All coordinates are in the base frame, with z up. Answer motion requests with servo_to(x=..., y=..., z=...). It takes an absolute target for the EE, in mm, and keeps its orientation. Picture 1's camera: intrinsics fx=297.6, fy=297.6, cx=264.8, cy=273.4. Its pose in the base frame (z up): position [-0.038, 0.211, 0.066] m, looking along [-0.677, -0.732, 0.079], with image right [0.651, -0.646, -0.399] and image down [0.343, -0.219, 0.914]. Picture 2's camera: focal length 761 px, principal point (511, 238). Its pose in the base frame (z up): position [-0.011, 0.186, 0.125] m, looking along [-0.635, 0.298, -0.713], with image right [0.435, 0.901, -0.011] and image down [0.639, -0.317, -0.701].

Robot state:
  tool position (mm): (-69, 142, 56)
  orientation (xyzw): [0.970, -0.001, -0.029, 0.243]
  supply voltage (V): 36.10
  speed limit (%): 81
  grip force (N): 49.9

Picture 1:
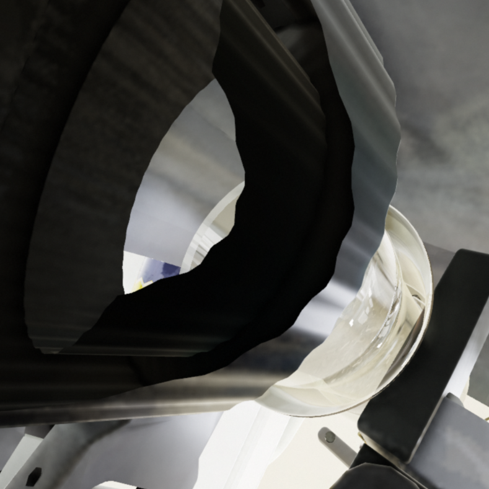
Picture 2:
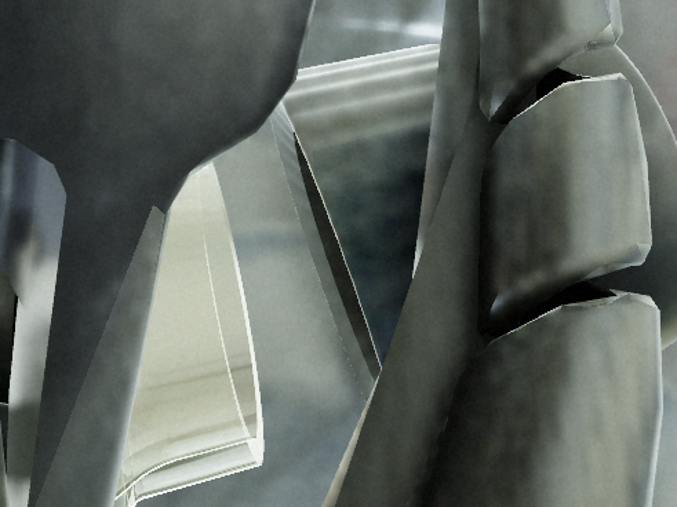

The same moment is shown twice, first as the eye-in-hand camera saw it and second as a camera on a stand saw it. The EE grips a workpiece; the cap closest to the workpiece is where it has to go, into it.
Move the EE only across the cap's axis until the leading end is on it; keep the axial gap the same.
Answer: servo_to(x=-69, y=142, z=53)
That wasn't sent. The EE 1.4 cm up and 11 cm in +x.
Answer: servo_to(x=41, y=142, z=70)
